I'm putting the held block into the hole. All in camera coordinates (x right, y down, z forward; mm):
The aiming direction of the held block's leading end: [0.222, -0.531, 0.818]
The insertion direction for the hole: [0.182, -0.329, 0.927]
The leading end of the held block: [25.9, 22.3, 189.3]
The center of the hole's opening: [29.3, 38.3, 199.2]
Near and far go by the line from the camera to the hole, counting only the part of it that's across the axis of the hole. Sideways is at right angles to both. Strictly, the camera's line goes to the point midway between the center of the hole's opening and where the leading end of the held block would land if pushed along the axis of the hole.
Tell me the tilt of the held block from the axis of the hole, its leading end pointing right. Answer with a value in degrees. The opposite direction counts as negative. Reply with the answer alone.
2.0
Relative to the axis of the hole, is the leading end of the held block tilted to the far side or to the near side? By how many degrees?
near side, 13.3°
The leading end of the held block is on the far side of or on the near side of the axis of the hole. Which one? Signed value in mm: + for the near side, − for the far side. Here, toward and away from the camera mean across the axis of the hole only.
18.2
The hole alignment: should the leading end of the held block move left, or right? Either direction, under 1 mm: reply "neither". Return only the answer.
right
